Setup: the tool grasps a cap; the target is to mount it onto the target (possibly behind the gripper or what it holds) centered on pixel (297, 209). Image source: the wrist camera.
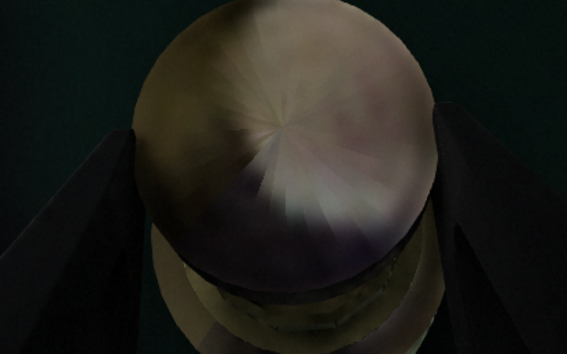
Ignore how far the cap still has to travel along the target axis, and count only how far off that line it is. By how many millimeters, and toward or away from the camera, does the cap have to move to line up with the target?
2 mm toward the camera.
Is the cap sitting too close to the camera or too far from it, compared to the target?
Too far
